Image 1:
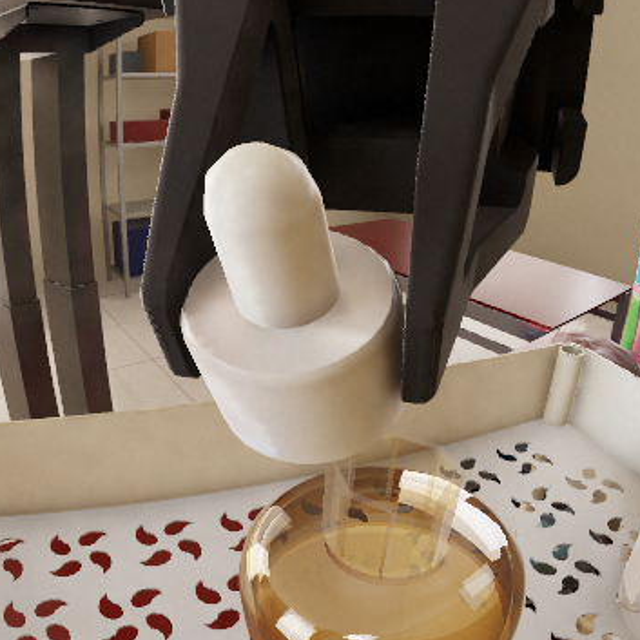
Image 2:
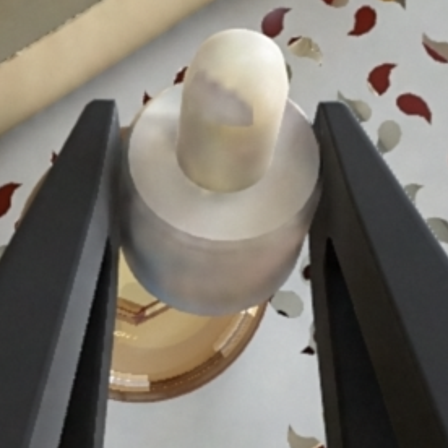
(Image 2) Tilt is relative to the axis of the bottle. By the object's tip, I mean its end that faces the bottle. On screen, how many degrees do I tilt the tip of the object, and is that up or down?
25°, up
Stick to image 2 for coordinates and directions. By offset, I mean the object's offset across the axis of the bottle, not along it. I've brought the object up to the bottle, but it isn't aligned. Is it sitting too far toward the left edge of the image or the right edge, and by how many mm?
The right edge, 12 mm
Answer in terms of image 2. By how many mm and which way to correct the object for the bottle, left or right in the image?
12 mm left
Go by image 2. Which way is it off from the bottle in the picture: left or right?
Right
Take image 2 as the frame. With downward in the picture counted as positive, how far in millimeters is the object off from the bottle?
-4 mm
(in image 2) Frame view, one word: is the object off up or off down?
up
